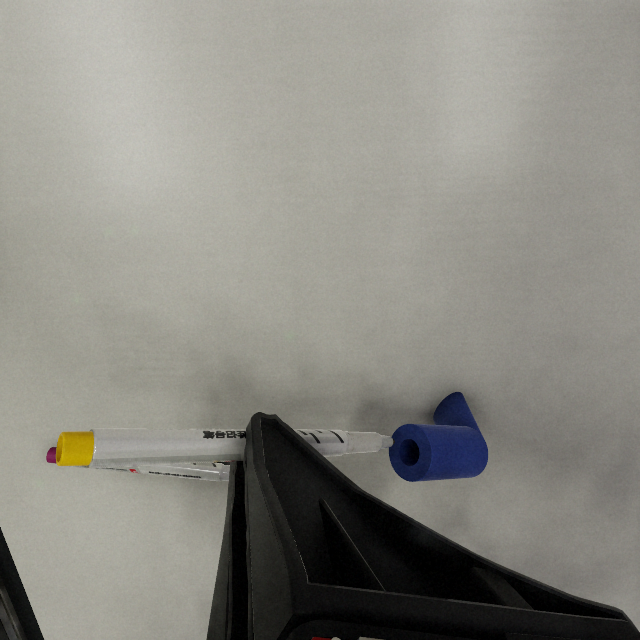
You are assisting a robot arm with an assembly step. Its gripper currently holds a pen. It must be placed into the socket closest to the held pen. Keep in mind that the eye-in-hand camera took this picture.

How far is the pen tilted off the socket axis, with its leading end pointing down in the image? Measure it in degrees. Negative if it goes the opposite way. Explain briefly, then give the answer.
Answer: Leading end at (393, 441)
50 mm back along its center line: (302, 443)
If it were straight, that would be at (303, 440)
The difference has a component of 2.9 px down in the image
At about 2.75 px/mm, that's 2.9 / 2.75 = 1.1 mm
Its tail end leans asin(1.1 / 50) = 1° that way, so its leading end points up in the image
Answer: -1

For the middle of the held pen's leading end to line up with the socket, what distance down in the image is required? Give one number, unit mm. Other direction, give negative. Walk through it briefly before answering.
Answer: Leading end at (393, 441), socket at (409, 452)
Gap along the axis ≈ 2.4 mm
Pushed straight in, it lands at (397, 441)
Its miss has a component of 10.7 px up in the image
Scale that way ≈ 2.37 px/mm
Offset = 10.7 / 2.37 = 4.5 mm
Answer: 4.5

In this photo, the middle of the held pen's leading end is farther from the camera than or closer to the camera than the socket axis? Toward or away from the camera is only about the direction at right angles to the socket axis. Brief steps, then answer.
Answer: Leading end at (393, 441), socket at (409, 452)
Gap along the axis ≈ 2.4 mm
Pushed straight in, it lands at (397, 441)
Its miss has a component of 11.4 px farther from the camera
Scale that way ≈ 1.75 px/mm
Offset = 11.4 / 1.75 = 6.5 mm
Answer: Farther

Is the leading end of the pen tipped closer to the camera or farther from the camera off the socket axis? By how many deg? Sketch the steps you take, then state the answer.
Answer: If it were straight, the pen would be seen about 42° from end-on
It's seen about 42° from end-on
Its tail end leans 42 - 42 = 0°
Answer: 0 degrees

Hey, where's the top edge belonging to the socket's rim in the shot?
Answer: (408, 438)

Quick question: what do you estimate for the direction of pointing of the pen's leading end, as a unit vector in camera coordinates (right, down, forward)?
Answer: [0.78, 0.15, 0.61]

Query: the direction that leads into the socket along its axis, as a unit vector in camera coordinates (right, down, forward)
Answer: [0.77, 0.17, 0.61]
